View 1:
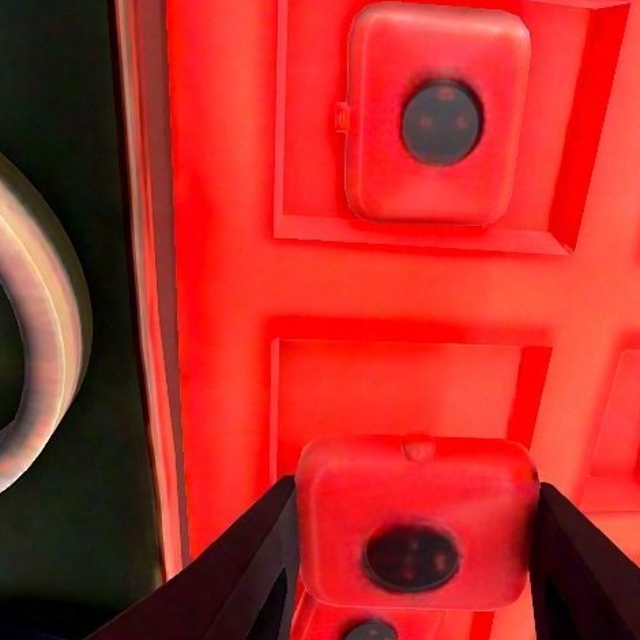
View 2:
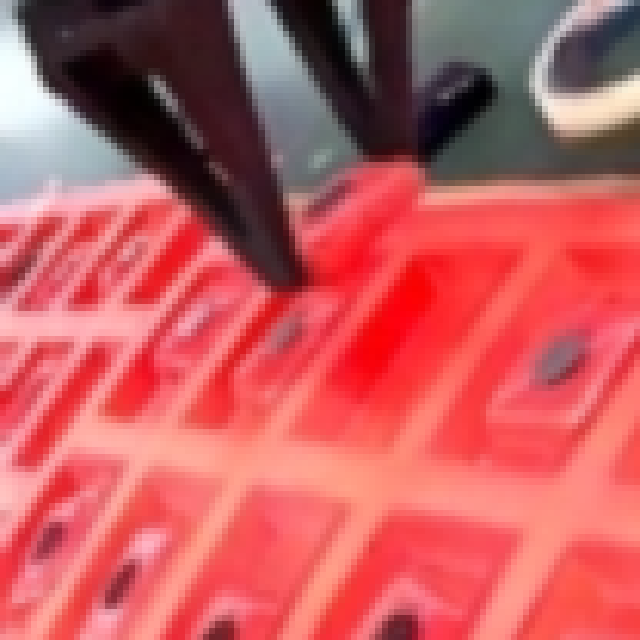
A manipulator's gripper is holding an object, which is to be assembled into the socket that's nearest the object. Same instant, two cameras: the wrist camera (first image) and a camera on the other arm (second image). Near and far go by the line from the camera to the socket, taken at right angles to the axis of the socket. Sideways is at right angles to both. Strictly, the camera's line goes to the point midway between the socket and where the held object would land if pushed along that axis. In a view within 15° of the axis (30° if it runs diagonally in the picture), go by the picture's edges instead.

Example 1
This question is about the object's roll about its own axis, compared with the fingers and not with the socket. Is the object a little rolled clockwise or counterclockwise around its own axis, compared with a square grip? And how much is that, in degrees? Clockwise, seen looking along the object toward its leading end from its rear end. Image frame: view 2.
0.1° clockwise
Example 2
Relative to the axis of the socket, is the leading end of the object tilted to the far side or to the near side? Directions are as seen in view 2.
near side
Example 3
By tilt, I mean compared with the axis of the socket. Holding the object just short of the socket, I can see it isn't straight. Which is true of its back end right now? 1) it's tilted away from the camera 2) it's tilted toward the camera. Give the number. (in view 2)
1
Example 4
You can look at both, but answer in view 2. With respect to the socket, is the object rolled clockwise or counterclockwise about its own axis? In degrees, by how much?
4.6° counterclockwise
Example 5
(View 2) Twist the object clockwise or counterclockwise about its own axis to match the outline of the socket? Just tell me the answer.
clockwise
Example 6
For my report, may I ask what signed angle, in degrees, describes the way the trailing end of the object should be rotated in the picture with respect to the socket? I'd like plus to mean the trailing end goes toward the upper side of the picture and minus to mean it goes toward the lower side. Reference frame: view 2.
-7.6°
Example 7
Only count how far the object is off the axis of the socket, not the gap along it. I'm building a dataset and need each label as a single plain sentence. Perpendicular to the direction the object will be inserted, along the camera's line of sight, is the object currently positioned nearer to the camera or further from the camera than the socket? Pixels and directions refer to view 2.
It is positioned nearer to the camera.
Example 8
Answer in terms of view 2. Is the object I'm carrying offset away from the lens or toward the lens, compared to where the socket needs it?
It's offset toward the lens.
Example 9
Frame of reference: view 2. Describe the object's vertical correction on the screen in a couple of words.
Move it down
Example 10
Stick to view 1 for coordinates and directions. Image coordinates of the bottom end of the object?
(415, 509)
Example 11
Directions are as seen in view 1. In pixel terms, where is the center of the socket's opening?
(406, 434)
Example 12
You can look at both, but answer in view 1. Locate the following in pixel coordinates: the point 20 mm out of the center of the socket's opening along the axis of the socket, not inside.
(419, 495)
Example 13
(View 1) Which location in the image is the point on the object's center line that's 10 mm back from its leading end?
(415, 552)
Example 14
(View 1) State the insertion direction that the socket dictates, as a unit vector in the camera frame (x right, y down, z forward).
[-0.14, -0.41, 0.90]
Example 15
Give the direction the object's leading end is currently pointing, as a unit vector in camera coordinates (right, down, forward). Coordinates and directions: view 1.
[0.02, -0.41, 0.91]
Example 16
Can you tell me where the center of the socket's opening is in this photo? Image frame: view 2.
(395, 345)
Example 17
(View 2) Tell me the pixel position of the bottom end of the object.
(346, 241)
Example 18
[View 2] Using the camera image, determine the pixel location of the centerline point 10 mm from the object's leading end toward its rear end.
(328, 202)
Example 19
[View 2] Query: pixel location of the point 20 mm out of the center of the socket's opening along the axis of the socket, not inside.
(351, 280)
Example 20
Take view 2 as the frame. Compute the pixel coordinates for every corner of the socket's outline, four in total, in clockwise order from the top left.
(415, 254), (514, 252), (376, 452), (284, 438)
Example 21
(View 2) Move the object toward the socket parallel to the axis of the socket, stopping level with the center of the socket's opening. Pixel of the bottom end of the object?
(411, 337)
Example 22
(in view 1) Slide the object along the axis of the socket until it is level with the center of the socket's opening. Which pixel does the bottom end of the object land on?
(397, 416)
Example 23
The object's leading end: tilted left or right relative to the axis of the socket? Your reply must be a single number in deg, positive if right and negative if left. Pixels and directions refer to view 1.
+8.6
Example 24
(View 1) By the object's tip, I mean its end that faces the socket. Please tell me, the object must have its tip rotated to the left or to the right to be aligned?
To the left.
